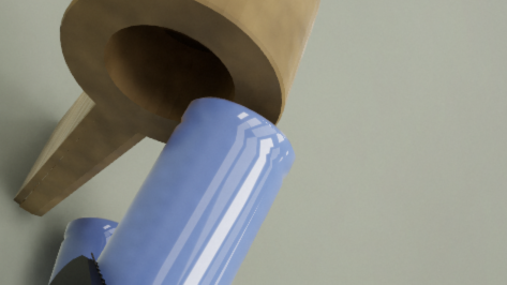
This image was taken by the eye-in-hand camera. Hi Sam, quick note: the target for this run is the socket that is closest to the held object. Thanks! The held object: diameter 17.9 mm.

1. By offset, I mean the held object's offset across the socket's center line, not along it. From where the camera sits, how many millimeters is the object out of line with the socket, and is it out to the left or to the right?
13.7 mm, to the right

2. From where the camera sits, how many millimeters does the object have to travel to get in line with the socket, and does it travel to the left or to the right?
13.7 mm, to the left

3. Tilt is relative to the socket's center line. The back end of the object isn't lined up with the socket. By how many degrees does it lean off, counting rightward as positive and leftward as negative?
-6°

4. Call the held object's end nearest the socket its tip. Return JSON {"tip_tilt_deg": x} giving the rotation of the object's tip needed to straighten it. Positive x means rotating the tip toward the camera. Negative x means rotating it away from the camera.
{"tip_tilt_deg": -17}
